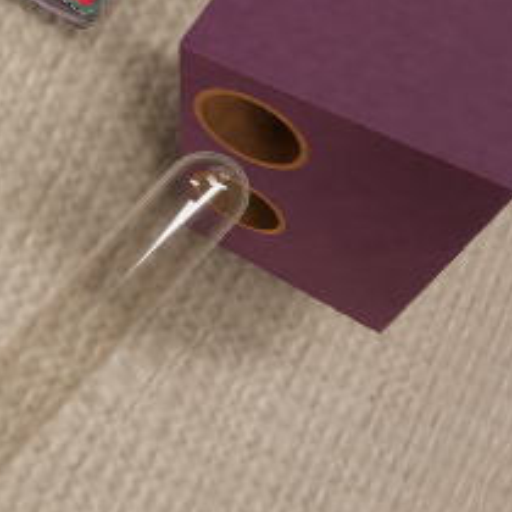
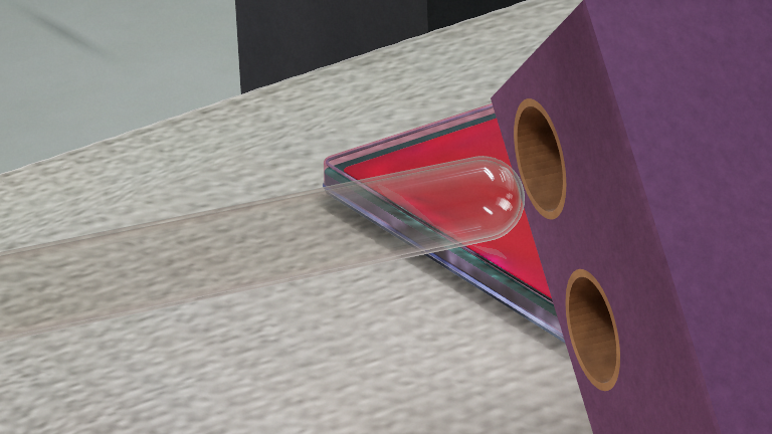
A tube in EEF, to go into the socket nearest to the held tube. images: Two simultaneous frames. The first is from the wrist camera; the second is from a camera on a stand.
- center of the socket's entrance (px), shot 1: (248, 130)
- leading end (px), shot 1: (231, 164)
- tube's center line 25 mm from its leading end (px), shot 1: (162, 238)
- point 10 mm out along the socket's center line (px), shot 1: (224, 163)
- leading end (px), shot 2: (522, 190)
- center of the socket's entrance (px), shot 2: (539, 159)
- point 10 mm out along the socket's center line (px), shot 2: (500, 167)
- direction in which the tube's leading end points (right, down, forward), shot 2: [0.96, -0.20, 0.21]
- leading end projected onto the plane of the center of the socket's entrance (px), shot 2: (547, 184)
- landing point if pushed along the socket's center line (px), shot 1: (246, 143)

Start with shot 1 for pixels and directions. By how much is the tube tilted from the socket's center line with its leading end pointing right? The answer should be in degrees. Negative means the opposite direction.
+7

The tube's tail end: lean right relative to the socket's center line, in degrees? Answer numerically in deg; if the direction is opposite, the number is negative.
-7

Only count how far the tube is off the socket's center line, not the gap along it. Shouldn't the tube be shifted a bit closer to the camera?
Yes

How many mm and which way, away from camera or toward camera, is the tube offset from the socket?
6.3 mm away from the camera.
